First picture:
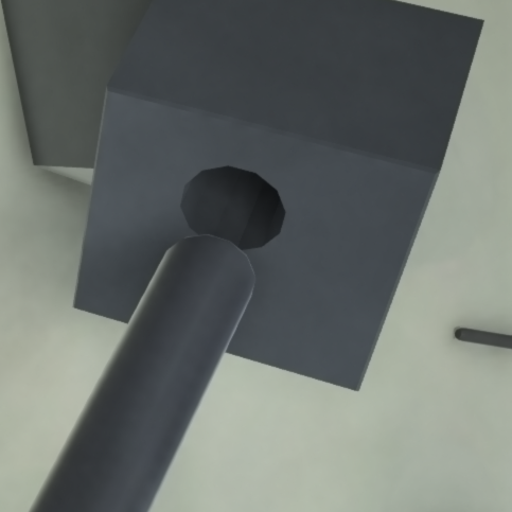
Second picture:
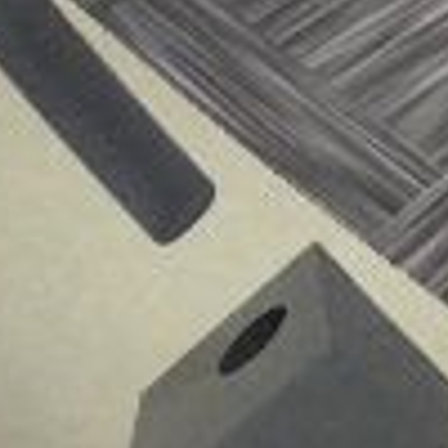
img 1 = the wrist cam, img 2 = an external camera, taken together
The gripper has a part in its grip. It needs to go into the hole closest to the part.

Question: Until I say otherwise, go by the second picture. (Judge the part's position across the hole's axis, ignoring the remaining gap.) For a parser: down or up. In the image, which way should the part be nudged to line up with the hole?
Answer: down
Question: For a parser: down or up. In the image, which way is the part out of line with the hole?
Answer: up
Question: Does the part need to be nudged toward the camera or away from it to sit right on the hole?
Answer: Away from it
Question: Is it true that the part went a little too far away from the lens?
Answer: No
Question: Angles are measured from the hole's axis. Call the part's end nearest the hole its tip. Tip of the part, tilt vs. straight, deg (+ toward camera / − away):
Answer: 3.5°
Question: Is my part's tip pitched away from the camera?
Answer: No.
